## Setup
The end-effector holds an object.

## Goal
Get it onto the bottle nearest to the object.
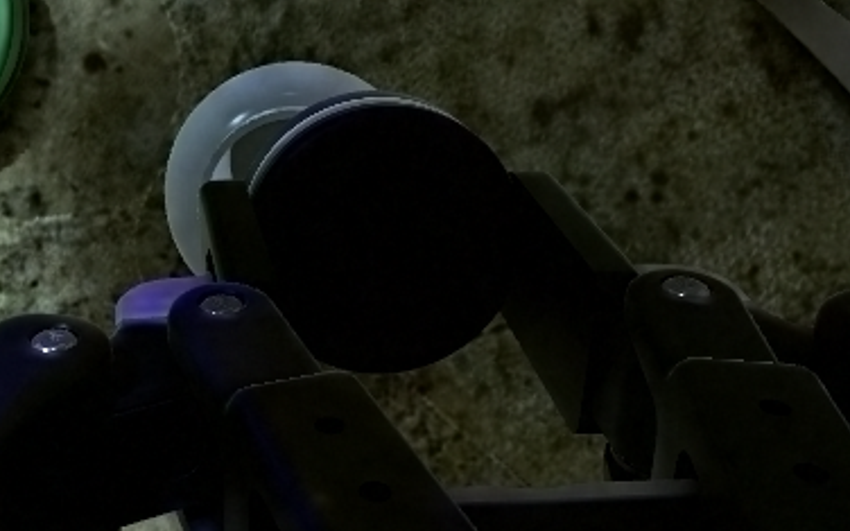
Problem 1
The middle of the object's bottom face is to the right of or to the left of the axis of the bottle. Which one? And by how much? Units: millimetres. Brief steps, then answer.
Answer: Leading end at (367, 218), bottle at (295, 207)
Gap along the axis ≈ 21.1 mm
Pushed straight on, it lands at (357, 202)
Its miss has a component of 61.8 px to the right
Scale that way ≈ 5.84 px/mm
Offset = 61.8 / 5.84 = 10.6 mm
So: right, 10.6 mm
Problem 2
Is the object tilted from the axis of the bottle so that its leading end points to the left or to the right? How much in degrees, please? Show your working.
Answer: Leading end at (367, 218)
10 mm back along its center line: (380, 238)
If it were straight, that would be at (372, 228)
The difference has a component of 8.4 px to the right
At about 7.02 px/mm, that's 8.4 / 7.02 = 1.2 mm
Its tail end leans asin(1.2 / 10) = 7° that way, so its leading end points to the left
So: left, 7 degrees
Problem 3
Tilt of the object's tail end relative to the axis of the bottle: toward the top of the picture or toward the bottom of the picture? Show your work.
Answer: Leading end at (367, 218)
10 mm back along its center line: (380, 238)
If it were straight, that would be at (372, 228)
The difference has a component of 10.2 px toward the bottom of the picture
At about 6.87 px/mm, that's 10.2 / 6.87 = 1.5 mm
Its tail end leans asin(1.5 / 10) = 9° that way, so its leading end points toward the top of the picture
So: down
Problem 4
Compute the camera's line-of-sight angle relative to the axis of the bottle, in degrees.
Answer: 7 degrees
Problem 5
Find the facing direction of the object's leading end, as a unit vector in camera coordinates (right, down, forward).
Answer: [-0.03, -0.23, 0.97]
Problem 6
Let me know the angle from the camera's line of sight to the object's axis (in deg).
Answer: 20 degrees
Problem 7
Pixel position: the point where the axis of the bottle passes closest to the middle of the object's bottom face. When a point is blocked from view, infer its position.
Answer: (297, 224)
